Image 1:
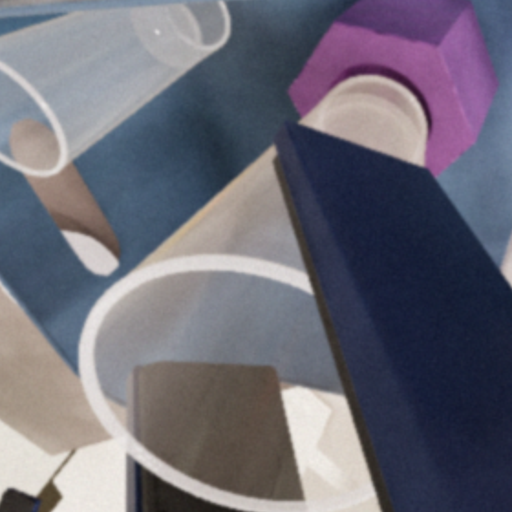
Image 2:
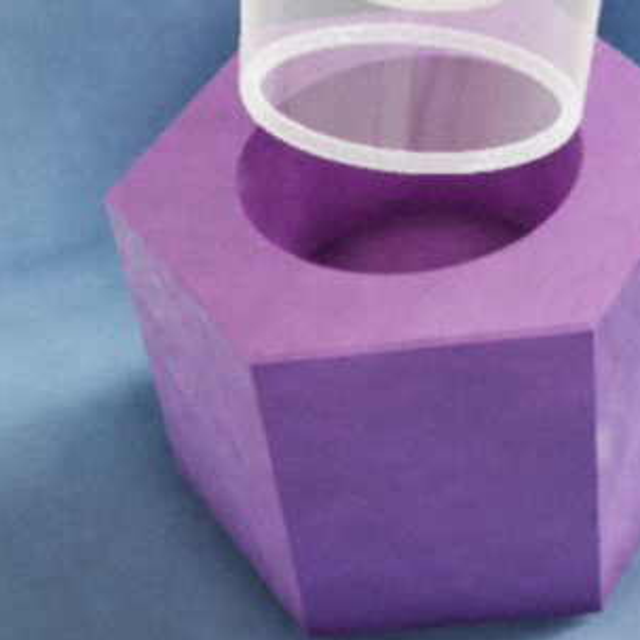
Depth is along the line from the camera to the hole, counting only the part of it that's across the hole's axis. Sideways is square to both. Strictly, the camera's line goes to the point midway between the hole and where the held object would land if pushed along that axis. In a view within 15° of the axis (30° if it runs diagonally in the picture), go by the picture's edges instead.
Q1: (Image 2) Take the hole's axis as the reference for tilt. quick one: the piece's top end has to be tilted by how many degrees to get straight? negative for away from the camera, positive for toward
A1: +12°
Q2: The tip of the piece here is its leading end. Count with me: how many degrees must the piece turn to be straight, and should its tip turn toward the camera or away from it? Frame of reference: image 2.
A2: 12 degrees, away from the camera.
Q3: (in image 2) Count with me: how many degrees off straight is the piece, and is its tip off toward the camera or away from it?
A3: 12 degrees, toward the camera.
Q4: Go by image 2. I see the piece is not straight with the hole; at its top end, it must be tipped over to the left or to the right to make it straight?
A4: It must be tipped to the left.
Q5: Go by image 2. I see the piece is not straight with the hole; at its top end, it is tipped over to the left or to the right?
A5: It is tipped to the right.
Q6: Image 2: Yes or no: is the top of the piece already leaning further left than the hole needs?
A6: no
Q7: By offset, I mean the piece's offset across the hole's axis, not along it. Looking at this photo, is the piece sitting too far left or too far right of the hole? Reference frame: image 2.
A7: It's sitting too far right.
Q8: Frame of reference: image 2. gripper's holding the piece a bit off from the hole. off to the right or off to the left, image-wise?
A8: to the right
